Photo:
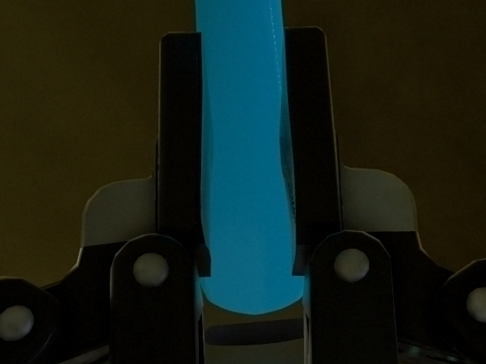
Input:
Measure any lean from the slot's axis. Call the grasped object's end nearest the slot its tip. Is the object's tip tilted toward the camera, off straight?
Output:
No.
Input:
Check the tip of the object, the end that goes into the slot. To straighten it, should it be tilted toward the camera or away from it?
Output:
Toward the camera
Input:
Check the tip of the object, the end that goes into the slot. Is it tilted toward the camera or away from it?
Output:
Away from it
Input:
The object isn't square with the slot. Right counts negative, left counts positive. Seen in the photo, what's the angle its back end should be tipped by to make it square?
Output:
3°
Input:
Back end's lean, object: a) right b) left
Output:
a
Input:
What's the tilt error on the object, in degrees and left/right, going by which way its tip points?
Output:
3° left
